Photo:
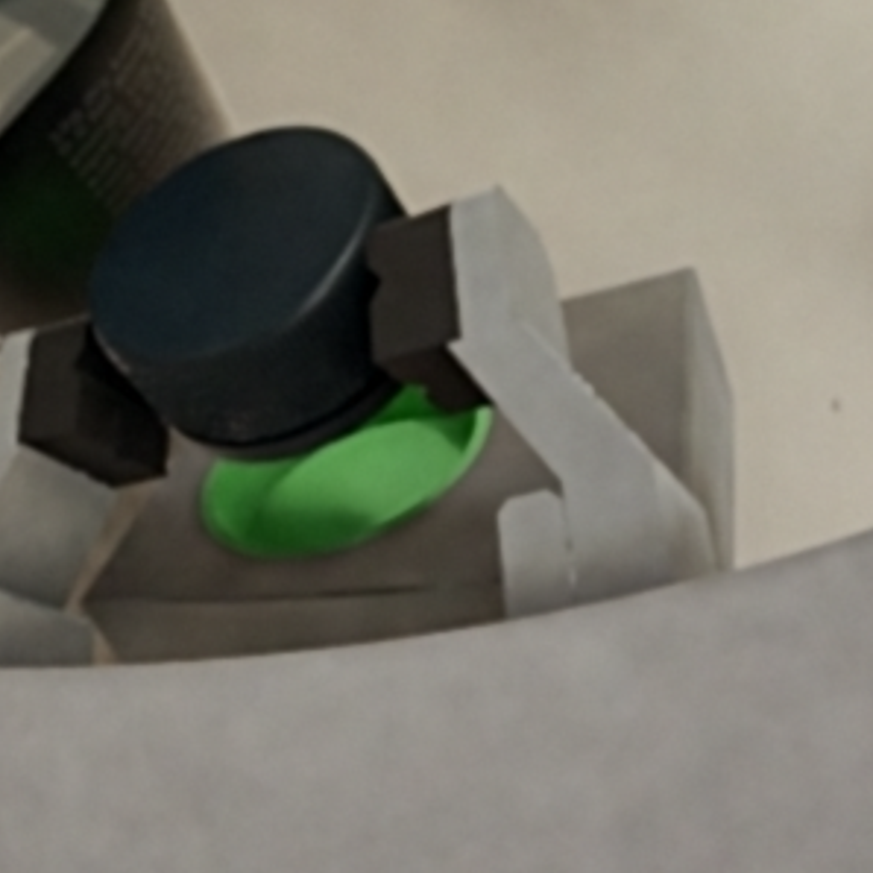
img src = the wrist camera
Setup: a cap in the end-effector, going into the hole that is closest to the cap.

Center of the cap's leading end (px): [297, 333]
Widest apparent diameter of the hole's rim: 284 px
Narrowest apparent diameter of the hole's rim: 149 px
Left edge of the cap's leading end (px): [164, 410]
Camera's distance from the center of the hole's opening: 16.8 cm
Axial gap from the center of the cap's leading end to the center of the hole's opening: 30.0 mm
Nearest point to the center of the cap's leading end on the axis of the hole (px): [260, 288]
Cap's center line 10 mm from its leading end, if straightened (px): [264, 267]
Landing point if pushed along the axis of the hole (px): [385, 508]
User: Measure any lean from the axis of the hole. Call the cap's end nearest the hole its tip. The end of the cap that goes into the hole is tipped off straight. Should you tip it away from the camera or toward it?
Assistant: toward
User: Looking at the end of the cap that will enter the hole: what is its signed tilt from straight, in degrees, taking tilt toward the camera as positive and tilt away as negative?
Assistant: -15.9°
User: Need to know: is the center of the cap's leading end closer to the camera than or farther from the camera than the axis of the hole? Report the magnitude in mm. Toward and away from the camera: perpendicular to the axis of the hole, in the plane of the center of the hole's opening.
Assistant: 18.6 mm closer
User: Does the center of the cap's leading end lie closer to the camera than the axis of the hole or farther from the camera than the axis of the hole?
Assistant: Closer
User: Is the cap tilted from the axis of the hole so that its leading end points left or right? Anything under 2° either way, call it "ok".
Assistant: Right
